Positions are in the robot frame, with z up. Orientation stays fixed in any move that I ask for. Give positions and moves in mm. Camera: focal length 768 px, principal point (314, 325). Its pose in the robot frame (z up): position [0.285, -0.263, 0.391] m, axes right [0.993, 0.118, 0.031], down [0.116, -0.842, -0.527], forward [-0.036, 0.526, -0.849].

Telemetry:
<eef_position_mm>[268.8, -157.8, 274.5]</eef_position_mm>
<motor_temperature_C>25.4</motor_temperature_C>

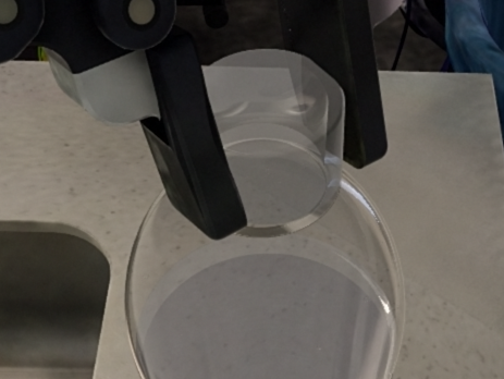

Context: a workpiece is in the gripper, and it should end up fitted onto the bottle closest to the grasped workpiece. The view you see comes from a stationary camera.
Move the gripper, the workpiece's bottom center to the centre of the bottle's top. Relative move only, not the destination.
[-1.7, 0.8, -0.9]
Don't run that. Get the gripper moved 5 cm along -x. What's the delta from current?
[-50.0, 0.0, 0.0]
